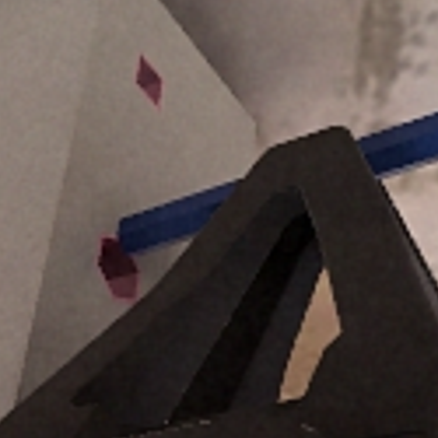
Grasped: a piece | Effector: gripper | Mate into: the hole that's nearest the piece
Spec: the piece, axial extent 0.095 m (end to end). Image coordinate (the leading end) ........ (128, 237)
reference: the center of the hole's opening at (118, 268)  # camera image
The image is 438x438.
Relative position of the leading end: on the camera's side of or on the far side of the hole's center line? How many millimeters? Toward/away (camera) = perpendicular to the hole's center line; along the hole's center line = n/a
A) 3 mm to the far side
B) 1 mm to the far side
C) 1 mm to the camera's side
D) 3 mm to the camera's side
A
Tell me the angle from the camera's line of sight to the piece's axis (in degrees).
59.1
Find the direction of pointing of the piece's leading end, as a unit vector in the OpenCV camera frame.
[-0.84, 0.28, 0.46]
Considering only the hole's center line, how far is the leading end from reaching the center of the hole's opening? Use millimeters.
2 mm
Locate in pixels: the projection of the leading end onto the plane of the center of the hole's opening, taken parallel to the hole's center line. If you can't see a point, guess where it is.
(119, 240)
